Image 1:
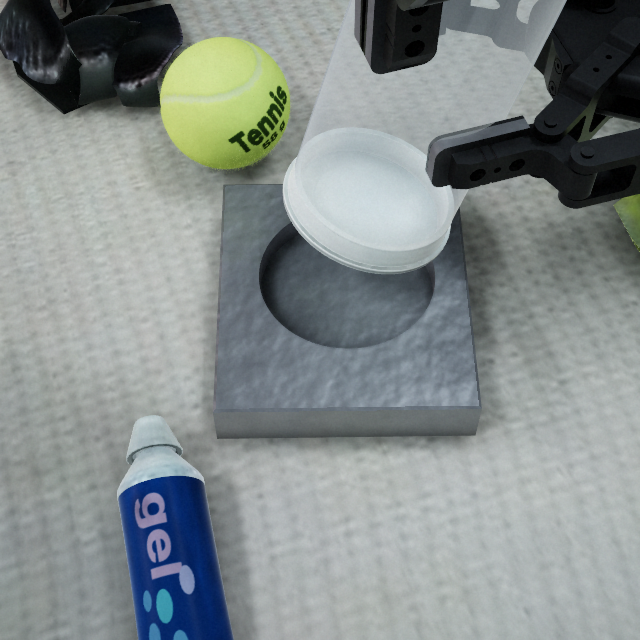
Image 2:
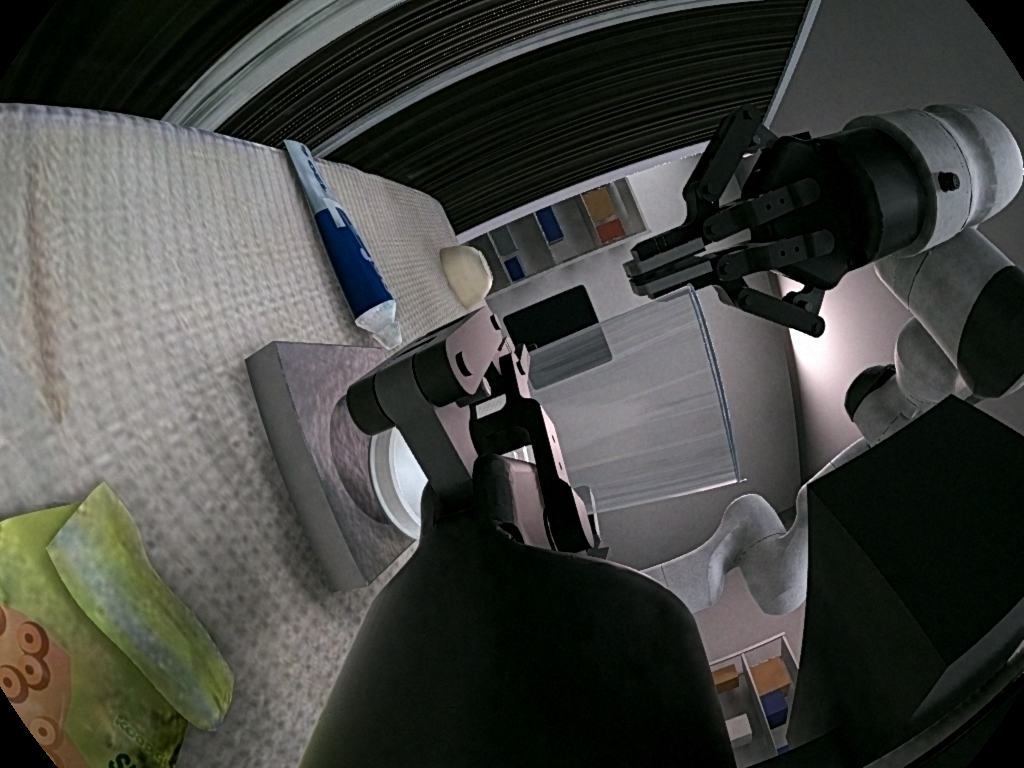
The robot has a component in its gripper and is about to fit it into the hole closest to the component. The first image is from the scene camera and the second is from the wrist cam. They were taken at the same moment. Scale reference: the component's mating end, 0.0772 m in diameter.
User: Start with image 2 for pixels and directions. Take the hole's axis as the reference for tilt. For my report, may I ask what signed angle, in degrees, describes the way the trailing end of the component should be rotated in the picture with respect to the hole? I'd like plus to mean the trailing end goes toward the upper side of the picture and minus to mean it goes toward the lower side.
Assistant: +4°
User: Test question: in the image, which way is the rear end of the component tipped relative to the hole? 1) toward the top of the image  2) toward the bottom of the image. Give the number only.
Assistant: 2
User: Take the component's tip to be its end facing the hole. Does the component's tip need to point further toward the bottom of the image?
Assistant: Yes
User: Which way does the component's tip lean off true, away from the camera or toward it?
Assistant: Away
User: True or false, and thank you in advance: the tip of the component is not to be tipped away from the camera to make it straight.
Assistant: True
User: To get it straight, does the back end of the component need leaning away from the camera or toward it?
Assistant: Away from the camera
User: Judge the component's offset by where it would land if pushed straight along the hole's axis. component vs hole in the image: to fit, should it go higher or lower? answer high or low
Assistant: high
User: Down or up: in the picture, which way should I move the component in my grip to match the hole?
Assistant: up
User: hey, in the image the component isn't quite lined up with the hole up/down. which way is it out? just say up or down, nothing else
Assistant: down
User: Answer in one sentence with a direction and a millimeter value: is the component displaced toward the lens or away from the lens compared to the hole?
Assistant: It is displaced 7.6 mm toward the lens.
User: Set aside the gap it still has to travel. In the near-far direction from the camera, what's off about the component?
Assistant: It's too near the camera.
